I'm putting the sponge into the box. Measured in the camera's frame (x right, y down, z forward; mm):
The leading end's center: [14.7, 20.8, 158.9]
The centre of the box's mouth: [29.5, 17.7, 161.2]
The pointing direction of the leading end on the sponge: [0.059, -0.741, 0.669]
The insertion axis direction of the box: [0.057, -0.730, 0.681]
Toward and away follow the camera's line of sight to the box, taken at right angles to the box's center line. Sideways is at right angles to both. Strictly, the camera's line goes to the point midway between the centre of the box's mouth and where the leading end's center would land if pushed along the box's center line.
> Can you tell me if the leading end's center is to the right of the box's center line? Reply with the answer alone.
no

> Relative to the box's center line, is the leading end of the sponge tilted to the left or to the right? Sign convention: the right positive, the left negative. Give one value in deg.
0

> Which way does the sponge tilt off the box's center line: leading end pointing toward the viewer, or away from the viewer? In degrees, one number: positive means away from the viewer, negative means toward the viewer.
-1
